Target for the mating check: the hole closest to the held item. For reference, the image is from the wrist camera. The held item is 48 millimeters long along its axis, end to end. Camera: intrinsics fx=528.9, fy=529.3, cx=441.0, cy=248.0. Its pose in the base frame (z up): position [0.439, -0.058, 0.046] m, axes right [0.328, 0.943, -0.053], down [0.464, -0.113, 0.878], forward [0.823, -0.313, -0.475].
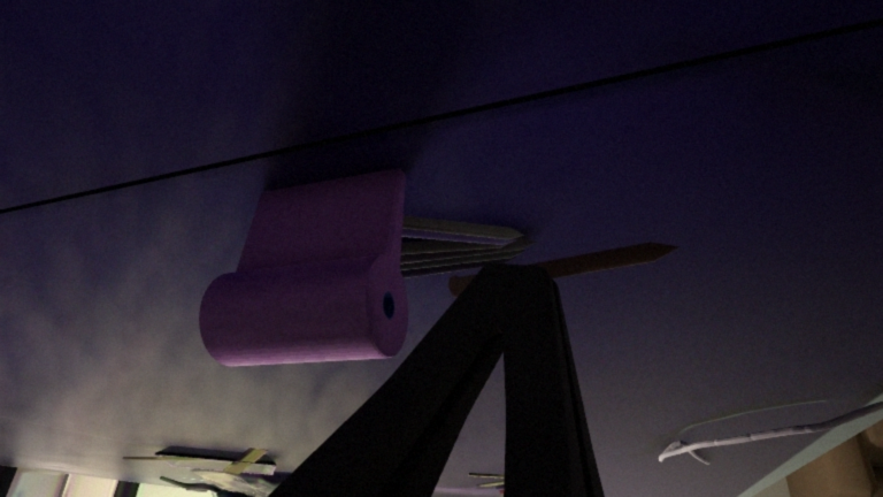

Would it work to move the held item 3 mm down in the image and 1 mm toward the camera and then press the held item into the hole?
Not yet. Tilt the held item's back end 4° down in the image and 8° away from the camera, pivoting on its leading end. Then make that move, and guide it straight in.
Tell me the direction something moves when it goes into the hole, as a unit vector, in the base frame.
[0.00, -1.00, 0.00]
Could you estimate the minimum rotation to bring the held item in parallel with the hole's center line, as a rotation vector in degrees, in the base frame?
[1, 0, -9]
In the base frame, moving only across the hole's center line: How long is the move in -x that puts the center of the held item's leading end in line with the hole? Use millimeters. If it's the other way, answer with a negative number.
-1
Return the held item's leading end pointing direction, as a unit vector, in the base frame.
[0.15, -0.99, 0.01]
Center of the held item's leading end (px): (452, 286)
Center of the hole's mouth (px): (388, 305)
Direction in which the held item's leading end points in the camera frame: [-0.88, 0.19, 0.43]
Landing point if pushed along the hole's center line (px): (389, 292)
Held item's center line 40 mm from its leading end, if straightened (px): (637, 269)
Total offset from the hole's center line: 3 mm
